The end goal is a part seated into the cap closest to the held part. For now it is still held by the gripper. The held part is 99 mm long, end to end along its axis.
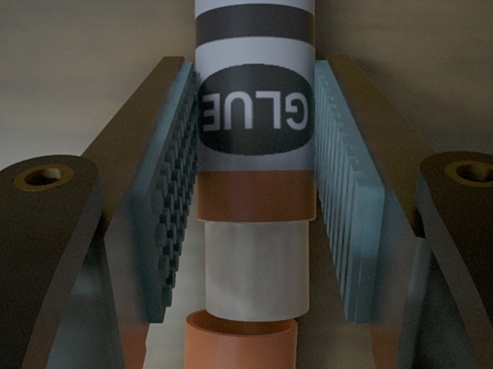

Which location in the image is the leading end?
(257, 307)
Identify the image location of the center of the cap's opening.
(241, 320)
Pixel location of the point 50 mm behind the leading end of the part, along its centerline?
(255, 82)
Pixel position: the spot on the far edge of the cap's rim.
(242, 308)
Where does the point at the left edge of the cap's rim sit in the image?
(191, 317)
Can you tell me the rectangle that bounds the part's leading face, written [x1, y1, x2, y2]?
[206, 295, 308, 321]
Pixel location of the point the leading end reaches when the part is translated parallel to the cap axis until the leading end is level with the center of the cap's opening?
(256, 328)
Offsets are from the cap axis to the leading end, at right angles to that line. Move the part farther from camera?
Yes
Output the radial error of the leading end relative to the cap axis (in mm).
6.9 mm
